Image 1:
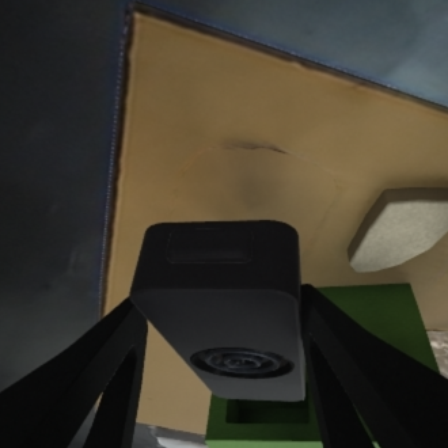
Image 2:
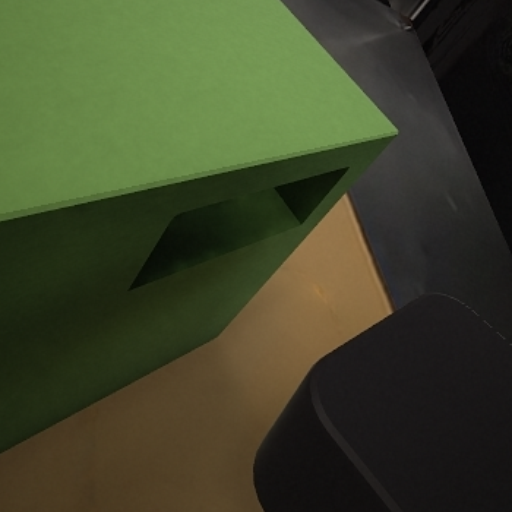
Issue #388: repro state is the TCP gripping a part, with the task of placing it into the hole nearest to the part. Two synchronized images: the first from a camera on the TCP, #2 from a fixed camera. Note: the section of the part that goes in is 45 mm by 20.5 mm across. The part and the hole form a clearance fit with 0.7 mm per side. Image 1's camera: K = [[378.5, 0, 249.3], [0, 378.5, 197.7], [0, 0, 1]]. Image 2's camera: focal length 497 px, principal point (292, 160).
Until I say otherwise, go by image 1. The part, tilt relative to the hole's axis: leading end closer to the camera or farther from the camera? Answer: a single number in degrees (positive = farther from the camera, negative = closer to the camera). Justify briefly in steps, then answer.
Leading end at (261, 378)
50 mm back along its center line: (248, 349)
If it were straight, that would be at (245, 321)
The difference has a component of 24.9 px closer to the camera
At about 2.11 px/mm, that's 24.9 / 2.11 = 11.8 mm
Its rear end leans asin(11.8 / 50) = 14° that way, so its leading end points farther from the camera
So: 14
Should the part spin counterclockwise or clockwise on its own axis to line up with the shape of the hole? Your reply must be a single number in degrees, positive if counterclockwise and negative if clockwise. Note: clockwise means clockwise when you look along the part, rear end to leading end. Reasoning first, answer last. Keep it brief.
Across its leading end, its midline runs from (225, 377) to (298, 380)
Matched to the hole, that would run from (225, 378) to (298, 378)
So it's rolled about 2° clockwise
So: 2
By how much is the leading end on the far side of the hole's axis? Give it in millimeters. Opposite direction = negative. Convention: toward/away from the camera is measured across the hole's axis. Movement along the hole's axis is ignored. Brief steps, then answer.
Image 1: leading end at (261, 378), hole at (267, 402)
Image 2: leading end at (350, 355), hole at (252, 221)
Let g be the gap along the axis, d the offset away from image 1's camera, and s the offset to the right in image 1
s ≈ 0.3 mm
In image 1 it looks 10.9 mm out along the axis: 0.41 g + 0.91 d = 10.9
In image 2 it looks 28.0 mm out along the axis: 0.95 g + 0.28 d - 0.14 s = 28.0
Solving: g = 30.0 mm, d = -1.5 mm
So: -1.5
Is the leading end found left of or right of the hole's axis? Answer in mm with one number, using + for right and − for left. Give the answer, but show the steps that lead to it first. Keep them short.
Leading end at (261, 378), hole at (267, 402)
Gap along the axis ≈ 30.0 mm
Pushed straight in, it lands at (268, 405)
Its miss has a component of 0.5 px right
Scale that way ≈ 1.8 px/mm
Offset = 0.5 / 1.8 = 0.3 mm
So: 0.3
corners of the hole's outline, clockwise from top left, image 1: (228, 383), (307, 382), (310, 423), (224, 423)
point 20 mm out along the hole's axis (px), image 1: (262, 385)
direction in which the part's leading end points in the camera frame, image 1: [0.13, 0.61, 0.78]
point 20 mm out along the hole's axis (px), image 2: (313, 308)
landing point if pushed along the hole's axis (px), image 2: (253, 217)
